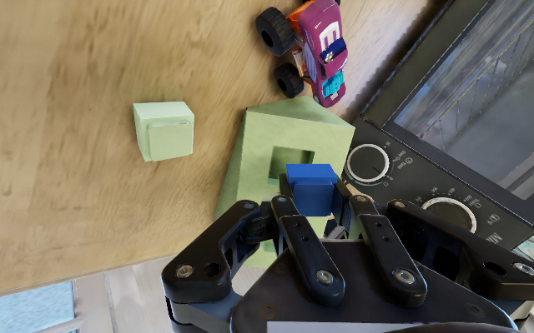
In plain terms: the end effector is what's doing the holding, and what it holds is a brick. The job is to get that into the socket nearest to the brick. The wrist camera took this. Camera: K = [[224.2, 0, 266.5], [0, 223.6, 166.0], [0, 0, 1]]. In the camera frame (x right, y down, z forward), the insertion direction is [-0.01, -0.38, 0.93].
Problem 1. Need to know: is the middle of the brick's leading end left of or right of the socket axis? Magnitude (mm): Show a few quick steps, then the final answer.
Leading end at (306, 182), socket at (290, 168)
Gap along the axis ≈ 25.7 mm
Pushed straight in, it lands at (300, 169)
Its miss has a component of 9.4 px right
Scale that way ≈ 1.16 px/mm
Offset = 9.4 / 1.16 = 8.1 mm
Final answer: right, 8.1 mm
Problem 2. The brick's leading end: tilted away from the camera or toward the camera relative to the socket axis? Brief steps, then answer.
Leading end at (306, 182)
20 mm back along its center line: (310, 197)
If it were straight, that would be at (311, 195)
The difference has a component of 2.1 px away from the camera
At about 1.27 px/mm, that's 2.1 / 1.27 = 1.7 mm
Its tail end leans asin(1.7 / 20) = 5° that way, so its leading end points toward the camera
Final answer: toward
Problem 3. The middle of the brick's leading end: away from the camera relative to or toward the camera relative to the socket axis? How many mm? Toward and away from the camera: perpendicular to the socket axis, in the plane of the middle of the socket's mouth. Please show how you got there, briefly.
Leading end at (306, 182), socket at (290, 168)
Gap along the axis ≈ 25.7 mm
Pushed straight in, it lands at (300, 169)
Its miss has a component of 4.7 px away from the camera
Scale that way ≈ 1.05 px/mm
Offset = 4.7 / 1.05 = 4.5 mm
Final answer: away, 4.5 mm
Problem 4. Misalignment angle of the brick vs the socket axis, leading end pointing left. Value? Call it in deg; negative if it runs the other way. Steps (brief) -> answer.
Leading end at (306, 182)
20 mm back along its center line: (310, 197)
If it were straight, that would be at (311, 195)
The difference has a component of 0.9 px left
At about 1.49 px/mm, that's 0.9 / 1.49 = 0.6 mm
Its tail end leans asin(0.6 / 20) = 2° that way, so its leading end points right
Final answer: -2
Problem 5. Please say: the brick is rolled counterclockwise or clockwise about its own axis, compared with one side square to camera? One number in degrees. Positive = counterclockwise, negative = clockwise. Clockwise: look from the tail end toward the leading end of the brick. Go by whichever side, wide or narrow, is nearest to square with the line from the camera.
-20
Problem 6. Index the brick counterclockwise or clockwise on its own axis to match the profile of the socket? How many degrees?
clockwise, 8°
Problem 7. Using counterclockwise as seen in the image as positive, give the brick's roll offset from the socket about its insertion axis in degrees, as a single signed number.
8
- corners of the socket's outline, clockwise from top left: (273, 145), (315, 151), (306, 188), (266, 183)
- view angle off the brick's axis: 33°
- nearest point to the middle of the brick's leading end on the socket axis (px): (294, 181)
